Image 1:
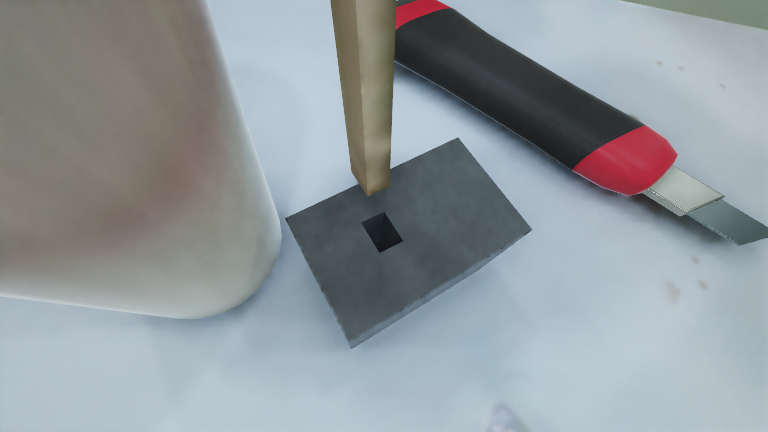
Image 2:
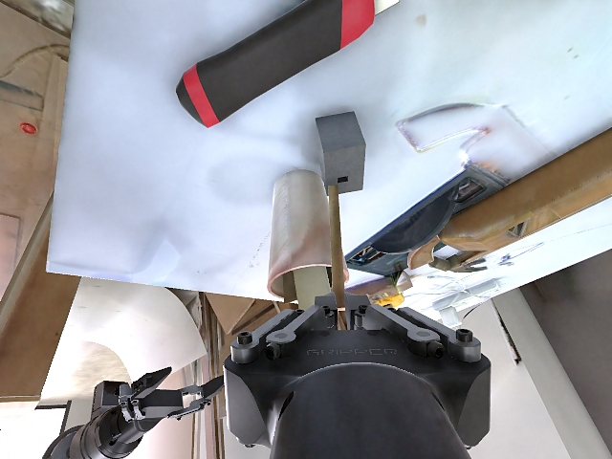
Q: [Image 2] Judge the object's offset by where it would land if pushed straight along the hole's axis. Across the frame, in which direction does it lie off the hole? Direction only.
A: left
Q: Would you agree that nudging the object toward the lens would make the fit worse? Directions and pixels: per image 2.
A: Yes
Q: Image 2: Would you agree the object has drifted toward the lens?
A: Yes
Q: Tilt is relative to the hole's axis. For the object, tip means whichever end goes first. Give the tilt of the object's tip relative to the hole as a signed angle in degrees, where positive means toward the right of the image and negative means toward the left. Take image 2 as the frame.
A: +8°
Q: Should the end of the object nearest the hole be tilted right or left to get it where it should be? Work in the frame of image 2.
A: left
